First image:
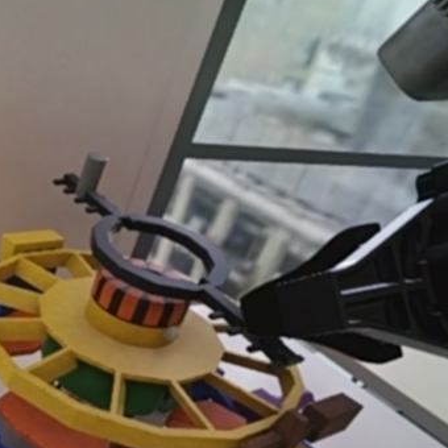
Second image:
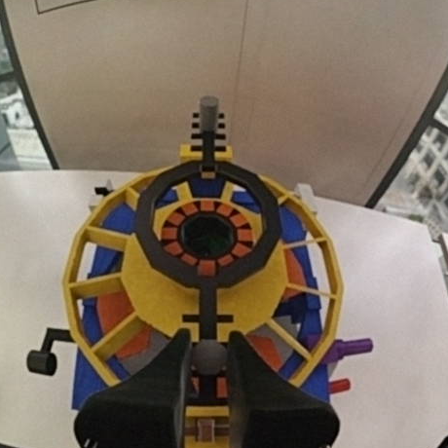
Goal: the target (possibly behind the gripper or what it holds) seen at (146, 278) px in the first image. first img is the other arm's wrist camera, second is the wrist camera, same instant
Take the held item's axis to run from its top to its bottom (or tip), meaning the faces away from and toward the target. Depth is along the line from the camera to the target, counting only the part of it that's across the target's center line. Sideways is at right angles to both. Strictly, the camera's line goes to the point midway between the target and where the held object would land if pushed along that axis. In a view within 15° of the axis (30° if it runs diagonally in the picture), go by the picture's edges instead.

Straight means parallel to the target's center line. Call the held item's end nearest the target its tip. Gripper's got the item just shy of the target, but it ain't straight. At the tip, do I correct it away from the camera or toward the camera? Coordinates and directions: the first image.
Toward

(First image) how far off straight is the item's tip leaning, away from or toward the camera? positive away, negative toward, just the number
+5.5°
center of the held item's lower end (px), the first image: [155, 258]
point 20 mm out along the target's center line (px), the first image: [157, 251]
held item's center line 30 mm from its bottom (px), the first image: [176, 216]
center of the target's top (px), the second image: [207, 233]
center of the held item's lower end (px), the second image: [208, 219]
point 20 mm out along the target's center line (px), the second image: [209, 213]
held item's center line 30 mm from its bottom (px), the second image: [209, 188]
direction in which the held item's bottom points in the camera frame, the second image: [-0.02, 0.38, 0.93]
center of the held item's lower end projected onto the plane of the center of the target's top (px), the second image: [206, 234]
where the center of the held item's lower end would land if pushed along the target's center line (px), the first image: [147, 279]

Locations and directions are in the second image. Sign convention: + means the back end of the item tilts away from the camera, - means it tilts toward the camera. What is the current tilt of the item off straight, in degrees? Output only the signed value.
-7.0

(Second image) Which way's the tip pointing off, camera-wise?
Away from the camera.
